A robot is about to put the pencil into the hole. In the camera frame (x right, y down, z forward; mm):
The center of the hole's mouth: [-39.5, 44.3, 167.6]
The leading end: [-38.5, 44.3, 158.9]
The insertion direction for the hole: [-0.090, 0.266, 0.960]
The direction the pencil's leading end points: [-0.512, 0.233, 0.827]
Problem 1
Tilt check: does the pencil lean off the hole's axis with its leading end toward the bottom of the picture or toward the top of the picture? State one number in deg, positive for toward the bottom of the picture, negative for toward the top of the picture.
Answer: 0
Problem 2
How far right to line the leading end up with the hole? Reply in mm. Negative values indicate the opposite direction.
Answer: 0
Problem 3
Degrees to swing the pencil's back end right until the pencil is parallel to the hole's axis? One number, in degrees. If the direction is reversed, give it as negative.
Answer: -26
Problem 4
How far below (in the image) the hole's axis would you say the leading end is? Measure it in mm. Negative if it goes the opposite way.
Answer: 2
